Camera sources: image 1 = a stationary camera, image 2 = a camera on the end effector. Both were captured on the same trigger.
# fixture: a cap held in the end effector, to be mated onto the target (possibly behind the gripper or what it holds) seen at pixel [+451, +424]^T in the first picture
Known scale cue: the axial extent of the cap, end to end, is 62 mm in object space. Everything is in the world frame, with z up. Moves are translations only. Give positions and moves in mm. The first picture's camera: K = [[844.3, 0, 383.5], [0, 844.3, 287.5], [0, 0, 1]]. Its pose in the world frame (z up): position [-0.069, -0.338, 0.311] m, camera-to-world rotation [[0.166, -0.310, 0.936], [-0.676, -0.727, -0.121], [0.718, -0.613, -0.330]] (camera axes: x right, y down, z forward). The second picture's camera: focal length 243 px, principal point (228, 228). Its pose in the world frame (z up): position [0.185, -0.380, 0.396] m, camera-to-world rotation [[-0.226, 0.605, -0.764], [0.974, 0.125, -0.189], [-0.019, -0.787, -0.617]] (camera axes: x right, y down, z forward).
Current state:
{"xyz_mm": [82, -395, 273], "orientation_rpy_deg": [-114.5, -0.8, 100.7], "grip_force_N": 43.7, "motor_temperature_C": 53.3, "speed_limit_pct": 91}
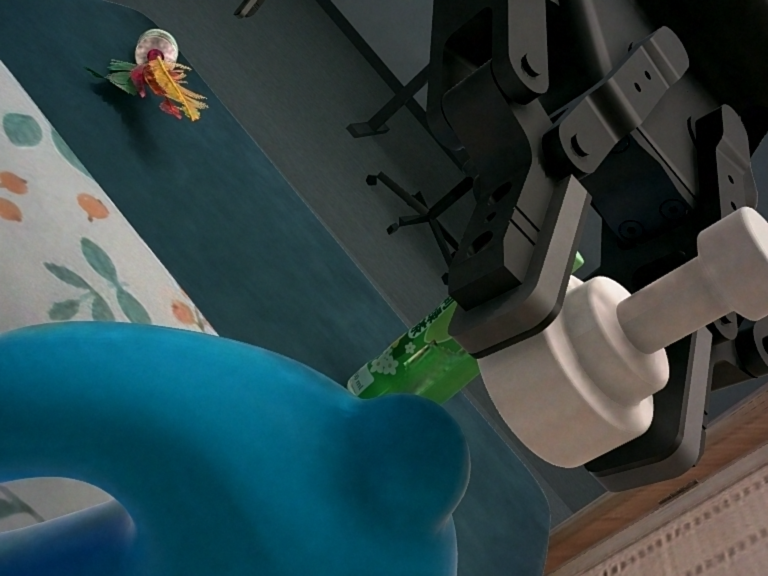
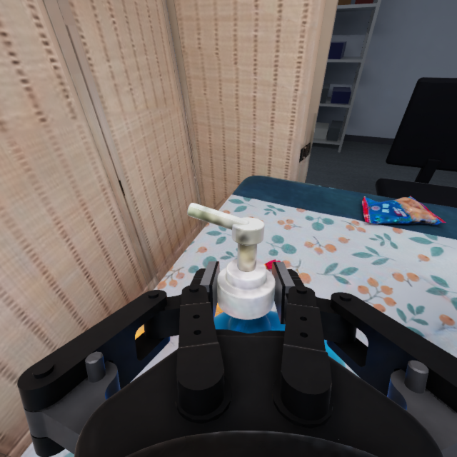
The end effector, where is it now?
[82, -395, 273]

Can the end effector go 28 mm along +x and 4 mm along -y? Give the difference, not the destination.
[28, -4, 0]

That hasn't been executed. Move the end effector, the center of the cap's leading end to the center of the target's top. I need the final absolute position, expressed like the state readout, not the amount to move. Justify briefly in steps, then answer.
Now at [82, -395, 273]
Move by [-1, 4, -19]
x: 82 - 1 = 81
y: -395 + 4 = -391
z: 273 - 19 = 254
Final answer: [81, -391, 254]
